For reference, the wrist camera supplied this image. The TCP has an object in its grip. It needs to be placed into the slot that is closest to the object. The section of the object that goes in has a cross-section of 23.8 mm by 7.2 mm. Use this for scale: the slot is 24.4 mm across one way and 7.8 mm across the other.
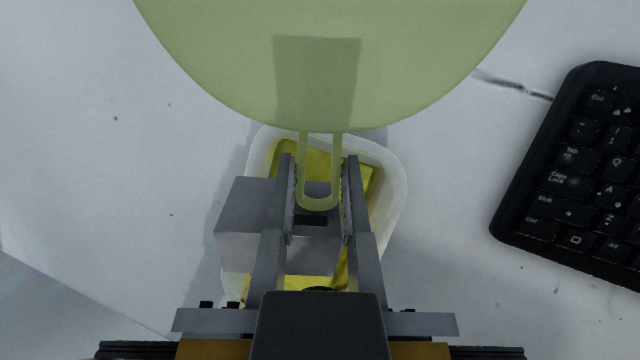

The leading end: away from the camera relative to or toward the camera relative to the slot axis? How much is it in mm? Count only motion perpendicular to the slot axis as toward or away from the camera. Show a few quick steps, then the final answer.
Leading end at (316, 207), slot at (306, 219)
Gap along the axis ≈ 1.8 mm
Pushed straight in, it lands at (316, 209)
Its miss has a component of 11.3 px away from the camera
Scale that way ≈ 1.31 px/mm
Offset = 11.3 / 1.31 = 8.6 mm
=> away, 8.6 mm
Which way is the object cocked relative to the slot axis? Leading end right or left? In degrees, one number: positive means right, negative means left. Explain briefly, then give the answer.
Leading end at (316, 207)
50 mm back along its center line: (320, 133)
If it were straight, that would be at (327, 128)
The difference has a component of 7.2 px left
At about 2.29 px/mm, that's 7.2 / 2.29 = 3.1 mm
Its back end leans asin(3.1 / 50) = 4° that way, so its leading end points right
=> 4
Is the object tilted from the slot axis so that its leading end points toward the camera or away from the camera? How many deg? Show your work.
If it were straight, the object would be seen about 45° from end-on
It's seen about 39° from end-on
Its back end leans 45 - 39 = 6° toward the camera, so its leading end points away from the camera
=> away, 6°
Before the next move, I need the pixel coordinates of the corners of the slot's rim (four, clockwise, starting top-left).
(285, 213), (328, 216), (329, 226), (283, 224)
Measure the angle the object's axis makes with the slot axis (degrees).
7°
